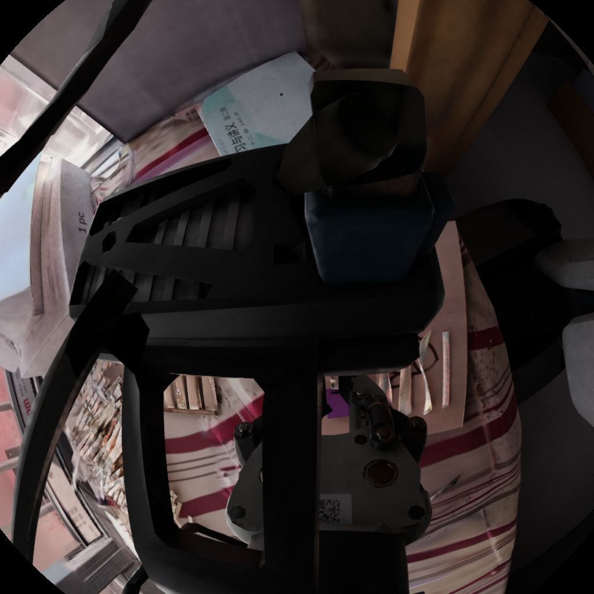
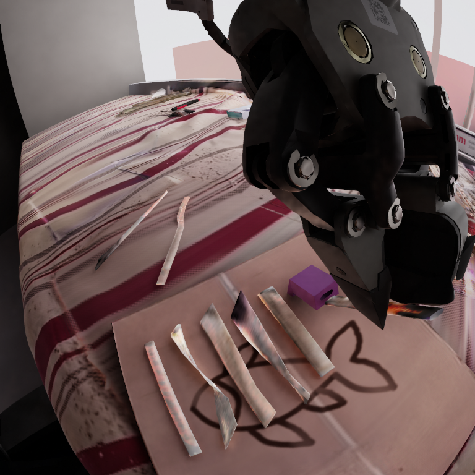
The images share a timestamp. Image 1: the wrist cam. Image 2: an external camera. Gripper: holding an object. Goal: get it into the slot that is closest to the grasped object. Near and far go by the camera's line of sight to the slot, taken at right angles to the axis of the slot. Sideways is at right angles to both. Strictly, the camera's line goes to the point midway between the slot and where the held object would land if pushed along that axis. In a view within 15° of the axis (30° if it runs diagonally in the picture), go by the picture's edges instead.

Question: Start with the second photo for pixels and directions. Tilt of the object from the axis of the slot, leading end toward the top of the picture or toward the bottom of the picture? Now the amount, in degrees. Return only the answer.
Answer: down, 14°
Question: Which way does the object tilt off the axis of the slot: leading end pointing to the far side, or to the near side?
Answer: far side
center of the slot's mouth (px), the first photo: (337, 392)
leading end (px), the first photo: (336, 388)
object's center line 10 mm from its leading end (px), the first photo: (336, 381)
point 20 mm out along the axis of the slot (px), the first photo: (336, 372)
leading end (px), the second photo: (329, 300)
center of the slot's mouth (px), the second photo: (326, 294)
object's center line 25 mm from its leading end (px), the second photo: (360, 305)
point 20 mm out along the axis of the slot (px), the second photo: (352, 311)
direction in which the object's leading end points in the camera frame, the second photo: [-0.29, 0.11, 0.95]
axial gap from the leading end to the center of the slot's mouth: 2.4 mm
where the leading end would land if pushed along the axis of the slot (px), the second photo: (327, 298)
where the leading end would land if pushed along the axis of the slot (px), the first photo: (336, 390)
